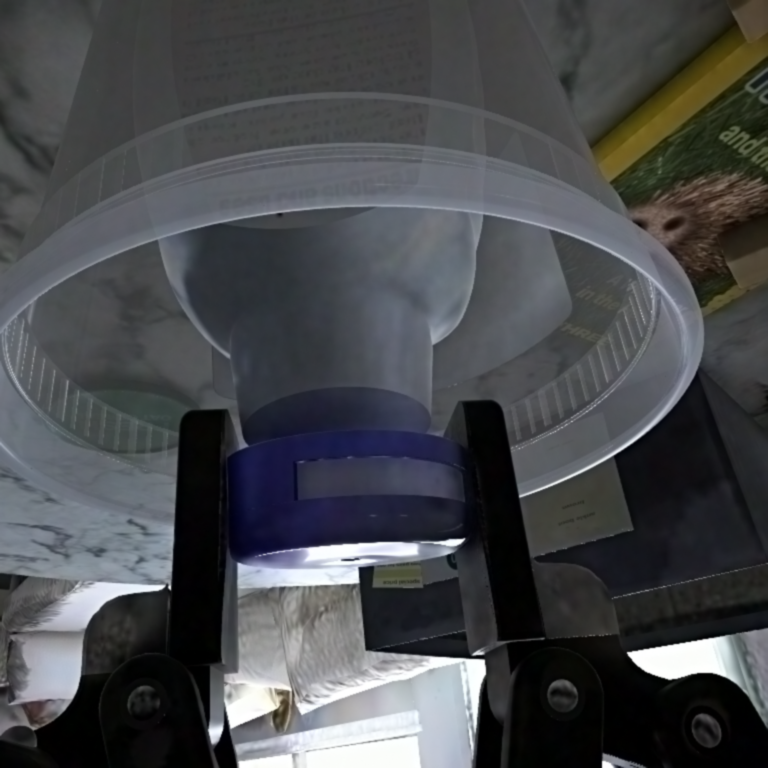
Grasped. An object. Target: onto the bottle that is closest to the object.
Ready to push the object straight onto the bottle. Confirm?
No. Tilt the object's back end 9° to the near side, pivoting on its leading end. Move the object 4.9 mm to the near side. Then slide it straight on.
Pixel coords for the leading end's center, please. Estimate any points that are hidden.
(346,462)
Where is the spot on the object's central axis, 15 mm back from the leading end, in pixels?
(350,555)
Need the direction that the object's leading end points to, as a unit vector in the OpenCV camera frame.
[-0.06, -0.94, 0.33]
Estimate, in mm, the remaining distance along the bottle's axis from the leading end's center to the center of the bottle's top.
3.6 mm
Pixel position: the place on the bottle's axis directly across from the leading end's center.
(339,451)
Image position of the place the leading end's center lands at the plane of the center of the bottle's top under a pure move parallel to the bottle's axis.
(344,442)
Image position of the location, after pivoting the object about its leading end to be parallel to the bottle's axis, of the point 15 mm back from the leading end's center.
(352,552)
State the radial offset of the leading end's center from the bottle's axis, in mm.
5.0 mm
